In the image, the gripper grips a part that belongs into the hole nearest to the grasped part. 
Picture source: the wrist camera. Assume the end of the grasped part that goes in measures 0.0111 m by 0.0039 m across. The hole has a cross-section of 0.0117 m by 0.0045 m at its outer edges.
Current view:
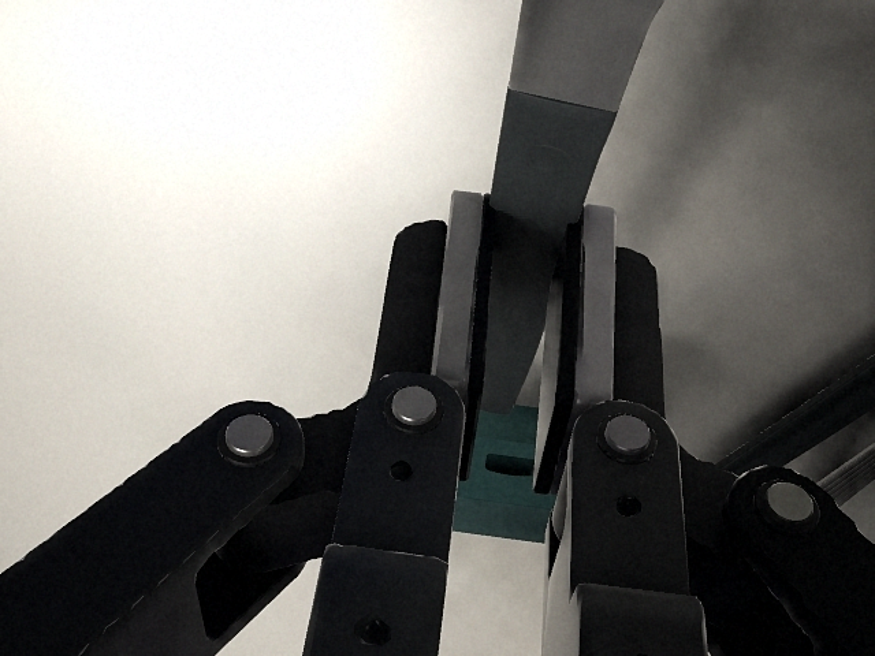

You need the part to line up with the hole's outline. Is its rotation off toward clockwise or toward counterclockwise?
It's off toward clockwise.
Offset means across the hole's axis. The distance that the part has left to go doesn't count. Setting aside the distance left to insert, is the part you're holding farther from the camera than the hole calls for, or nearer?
Farther
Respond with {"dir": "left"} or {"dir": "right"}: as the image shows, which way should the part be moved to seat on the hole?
{"dir": "right"}
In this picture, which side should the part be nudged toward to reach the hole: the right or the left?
It should be nudged toward the right.
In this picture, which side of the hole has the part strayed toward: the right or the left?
It has strayed toward the left.
